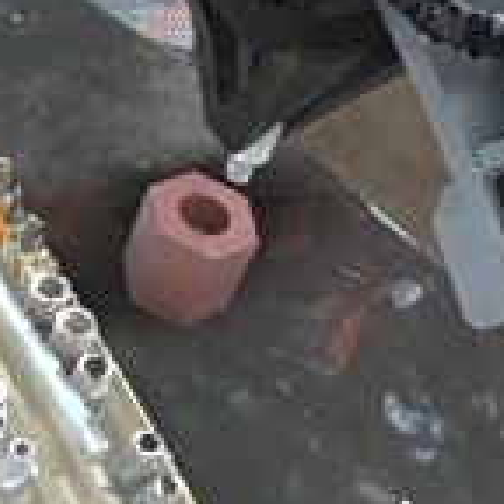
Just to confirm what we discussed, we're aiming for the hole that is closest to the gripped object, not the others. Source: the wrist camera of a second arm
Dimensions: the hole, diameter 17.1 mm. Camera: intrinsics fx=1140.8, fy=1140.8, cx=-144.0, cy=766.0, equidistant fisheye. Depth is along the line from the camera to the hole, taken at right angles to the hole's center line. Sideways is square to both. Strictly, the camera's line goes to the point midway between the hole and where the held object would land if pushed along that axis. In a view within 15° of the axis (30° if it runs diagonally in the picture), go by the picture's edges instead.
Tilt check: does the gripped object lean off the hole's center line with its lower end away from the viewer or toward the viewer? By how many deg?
Can't tell exactly from this view: somewhere between 3 degrees toward and 28 degrees away. I'd look again from closer, or from another side.
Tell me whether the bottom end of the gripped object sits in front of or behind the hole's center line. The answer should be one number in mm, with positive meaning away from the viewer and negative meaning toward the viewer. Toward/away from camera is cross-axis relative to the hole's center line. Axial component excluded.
-4
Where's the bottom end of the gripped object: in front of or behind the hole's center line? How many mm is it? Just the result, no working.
4 mm in front
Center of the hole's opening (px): (204, 213)
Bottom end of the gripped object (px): (237, 174)
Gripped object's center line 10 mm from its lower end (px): (247, 152)
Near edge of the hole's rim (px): (196, 231)
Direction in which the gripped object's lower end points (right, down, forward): [-0.02, 0.22, 0.98]
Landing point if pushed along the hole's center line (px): (212, 228)
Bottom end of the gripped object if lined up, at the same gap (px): (228, 160)
